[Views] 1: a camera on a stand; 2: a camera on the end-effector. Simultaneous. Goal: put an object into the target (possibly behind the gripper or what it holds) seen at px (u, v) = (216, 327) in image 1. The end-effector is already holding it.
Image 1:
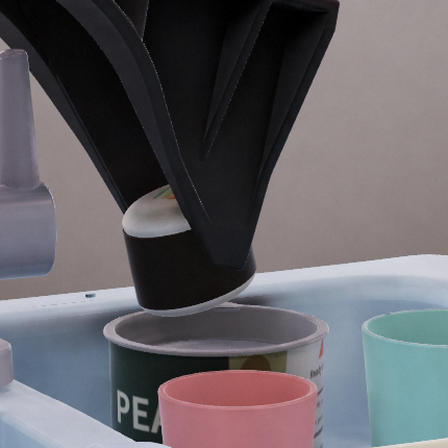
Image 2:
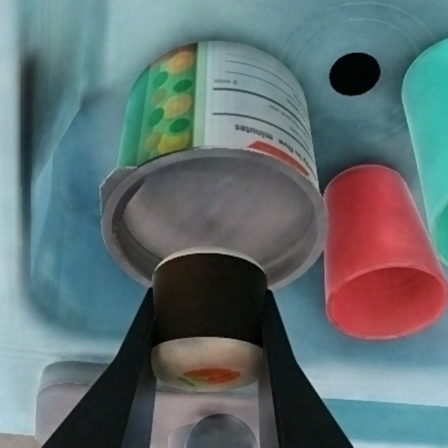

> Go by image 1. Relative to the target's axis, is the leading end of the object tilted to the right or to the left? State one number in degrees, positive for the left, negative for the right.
-12
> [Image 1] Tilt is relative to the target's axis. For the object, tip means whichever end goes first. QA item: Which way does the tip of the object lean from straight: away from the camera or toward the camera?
The tip leans 9° away from the camera.
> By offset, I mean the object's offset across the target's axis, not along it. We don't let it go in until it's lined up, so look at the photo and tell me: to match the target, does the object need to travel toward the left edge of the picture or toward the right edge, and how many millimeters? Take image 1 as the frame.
Toward the right edge, 4.6 mm
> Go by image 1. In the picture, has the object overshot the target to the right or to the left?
It has overshot to the left.
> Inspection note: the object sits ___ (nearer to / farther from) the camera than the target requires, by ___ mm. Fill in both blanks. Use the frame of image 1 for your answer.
Nearer to, 1.3 mm
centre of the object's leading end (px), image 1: (200, 298)
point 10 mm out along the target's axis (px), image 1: (216, 294)
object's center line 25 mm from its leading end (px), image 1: (181, 219)
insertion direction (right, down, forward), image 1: [0.01, 0.96, 0.27]
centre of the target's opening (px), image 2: (217, 233)
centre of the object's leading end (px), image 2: (210, 267)
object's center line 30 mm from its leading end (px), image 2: (208, 370)
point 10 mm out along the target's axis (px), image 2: (216, 259)
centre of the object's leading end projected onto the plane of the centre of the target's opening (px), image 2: (211, 243)
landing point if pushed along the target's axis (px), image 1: (200, 328)
